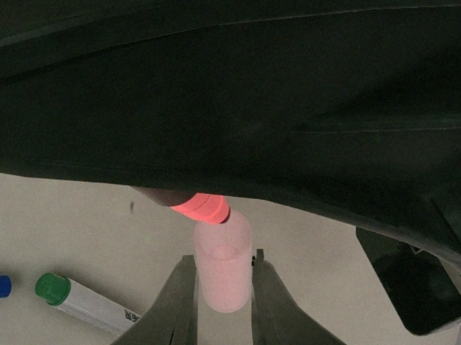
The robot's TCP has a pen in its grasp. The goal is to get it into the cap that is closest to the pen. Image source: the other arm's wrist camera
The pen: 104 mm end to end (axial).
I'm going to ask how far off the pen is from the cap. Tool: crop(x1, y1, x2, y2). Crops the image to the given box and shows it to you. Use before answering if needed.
crop(150, 170, 280, 300)
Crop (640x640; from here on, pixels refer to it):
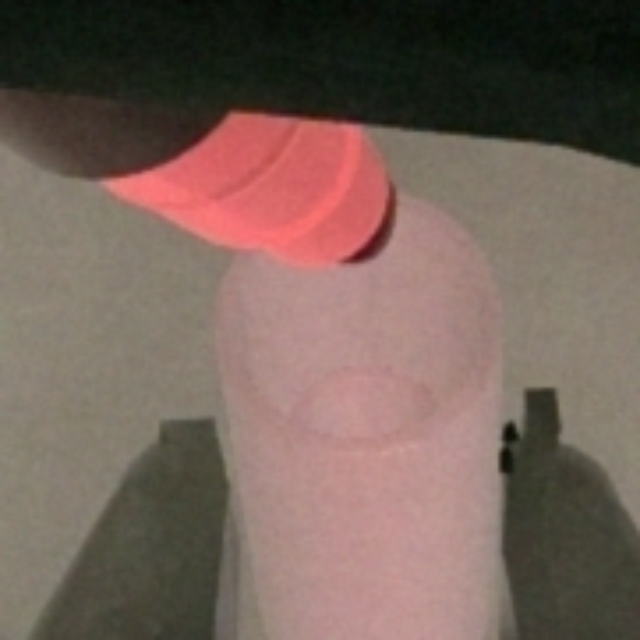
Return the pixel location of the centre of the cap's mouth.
[358, 317]
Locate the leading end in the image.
[372, 237]
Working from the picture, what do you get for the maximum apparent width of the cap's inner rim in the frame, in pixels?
248 px
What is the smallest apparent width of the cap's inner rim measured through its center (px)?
232 px
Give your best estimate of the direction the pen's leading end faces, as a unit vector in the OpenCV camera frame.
[0.30, 0.35, 0.89]
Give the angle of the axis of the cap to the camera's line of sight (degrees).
22.3 degrees
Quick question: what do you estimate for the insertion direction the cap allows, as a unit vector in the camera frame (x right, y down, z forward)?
[0.01, 0.48, 0.87]
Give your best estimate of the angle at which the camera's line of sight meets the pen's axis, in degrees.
24.4 degrees
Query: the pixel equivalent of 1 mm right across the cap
23.0
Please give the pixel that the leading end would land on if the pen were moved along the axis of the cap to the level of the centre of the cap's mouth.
[374, 272]
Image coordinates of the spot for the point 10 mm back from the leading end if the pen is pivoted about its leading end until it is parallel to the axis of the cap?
[367, 132]
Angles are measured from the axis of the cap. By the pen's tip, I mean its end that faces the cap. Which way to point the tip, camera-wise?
Toward the camera.
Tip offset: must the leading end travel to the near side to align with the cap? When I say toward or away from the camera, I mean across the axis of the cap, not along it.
yes
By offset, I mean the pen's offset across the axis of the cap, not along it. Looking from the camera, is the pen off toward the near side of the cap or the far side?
Far side
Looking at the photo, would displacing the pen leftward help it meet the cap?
Yes
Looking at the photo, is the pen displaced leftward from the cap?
No
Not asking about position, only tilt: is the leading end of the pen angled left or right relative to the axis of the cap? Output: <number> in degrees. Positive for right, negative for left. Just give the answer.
17.3
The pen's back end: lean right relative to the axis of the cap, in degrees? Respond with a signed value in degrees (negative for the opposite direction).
-17.3
